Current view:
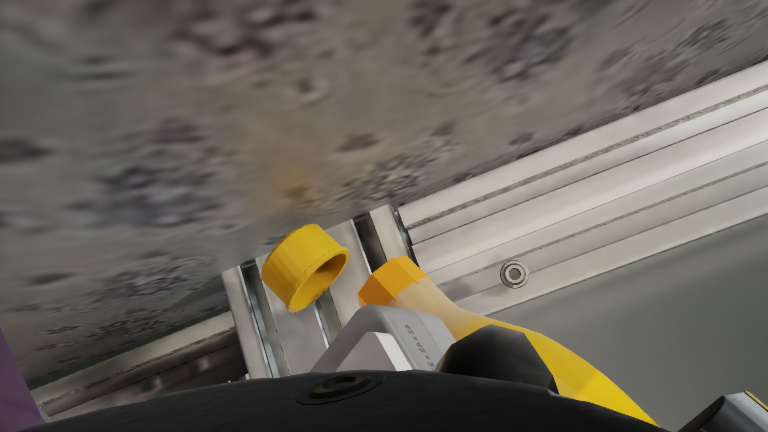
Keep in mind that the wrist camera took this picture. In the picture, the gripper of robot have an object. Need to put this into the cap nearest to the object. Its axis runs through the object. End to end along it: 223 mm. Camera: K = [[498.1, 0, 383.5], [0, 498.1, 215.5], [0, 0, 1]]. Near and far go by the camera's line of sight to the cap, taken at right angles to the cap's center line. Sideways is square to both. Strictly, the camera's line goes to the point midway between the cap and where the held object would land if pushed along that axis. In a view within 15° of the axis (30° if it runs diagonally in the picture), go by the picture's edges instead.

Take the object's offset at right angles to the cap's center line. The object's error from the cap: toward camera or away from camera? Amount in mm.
Away from camera, 6.0 mm.
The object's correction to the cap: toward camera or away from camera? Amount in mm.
Toward camera, 6.0 mm.
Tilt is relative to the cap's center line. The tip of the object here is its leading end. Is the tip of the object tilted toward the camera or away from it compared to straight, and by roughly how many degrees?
Away from the camera, 9°
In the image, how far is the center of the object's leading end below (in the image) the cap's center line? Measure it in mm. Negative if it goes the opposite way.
-17.1
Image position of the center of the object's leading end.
(382, 280)
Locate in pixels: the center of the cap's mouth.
(320, 281)
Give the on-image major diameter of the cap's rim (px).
74
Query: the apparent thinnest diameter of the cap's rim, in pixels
20
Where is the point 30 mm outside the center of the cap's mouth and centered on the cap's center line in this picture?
(375, 335)
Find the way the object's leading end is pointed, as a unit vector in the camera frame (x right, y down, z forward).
[-0.64, -0.64, 0.43]
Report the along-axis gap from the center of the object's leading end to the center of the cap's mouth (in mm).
16.8
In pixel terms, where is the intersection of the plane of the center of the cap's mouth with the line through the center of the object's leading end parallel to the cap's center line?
(353, 252)
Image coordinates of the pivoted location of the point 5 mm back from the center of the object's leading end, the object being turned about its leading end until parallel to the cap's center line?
(392, 288)
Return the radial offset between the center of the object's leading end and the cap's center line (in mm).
18.1
